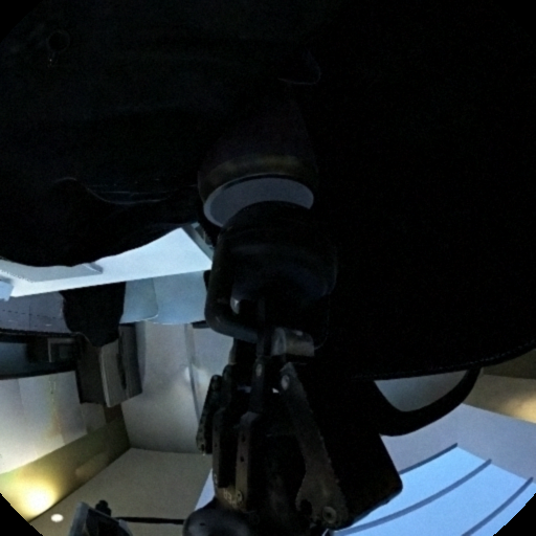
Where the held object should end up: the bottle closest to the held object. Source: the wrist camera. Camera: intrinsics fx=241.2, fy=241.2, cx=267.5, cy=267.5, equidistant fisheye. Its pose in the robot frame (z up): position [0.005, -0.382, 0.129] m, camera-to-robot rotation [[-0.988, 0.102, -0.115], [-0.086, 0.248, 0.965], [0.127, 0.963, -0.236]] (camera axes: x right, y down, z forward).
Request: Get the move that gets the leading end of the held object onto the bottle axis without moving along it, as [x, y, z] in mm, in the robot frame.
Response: [8.4, -6.2, 0.0]
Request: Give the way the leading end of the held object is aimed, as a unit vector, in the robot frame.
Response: [-0.25, 0.32, -0.91]
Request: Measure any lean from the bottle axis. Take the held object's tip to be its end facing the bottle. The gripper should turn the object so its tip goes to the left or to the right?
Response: So the tip goes to the left.
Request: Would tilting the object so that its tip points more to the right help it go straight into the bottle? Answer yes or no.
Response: no
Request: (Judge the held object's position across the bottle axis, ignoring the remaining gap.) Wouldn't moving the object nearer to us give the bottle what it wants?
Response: Yes
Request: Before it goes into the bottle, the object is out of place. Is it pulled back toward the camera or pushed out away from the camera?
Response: Pushed out
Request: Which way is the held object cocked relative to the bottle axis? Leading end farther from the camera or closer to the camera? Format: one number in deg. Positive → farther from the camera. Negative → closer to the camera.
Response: 21
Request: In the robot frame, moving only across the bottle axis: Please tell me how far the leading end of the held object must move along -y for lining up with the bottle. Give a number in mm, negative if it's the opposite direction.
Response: 6.2
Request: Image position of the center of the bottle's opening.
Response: (262, 207)
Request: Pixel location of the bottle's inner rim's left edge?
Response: (211, 216)
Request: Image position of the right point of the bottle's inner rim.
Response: (313, 201)
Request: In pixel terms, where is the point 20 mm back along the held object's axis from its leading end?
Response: (275, 264)
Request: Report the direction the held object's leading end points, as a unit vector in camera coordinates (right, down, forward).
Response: [0.10, -0.83, 0.55]
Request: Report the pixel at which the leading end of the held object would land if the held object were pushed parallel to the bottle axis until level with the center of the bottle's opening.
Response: (273, 211)
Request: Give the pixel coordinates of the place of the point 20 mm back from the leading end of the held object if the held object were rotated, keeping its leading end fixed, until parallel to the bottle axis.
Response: (282, 269)
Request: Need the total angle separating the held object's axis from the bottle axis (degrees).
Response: 24
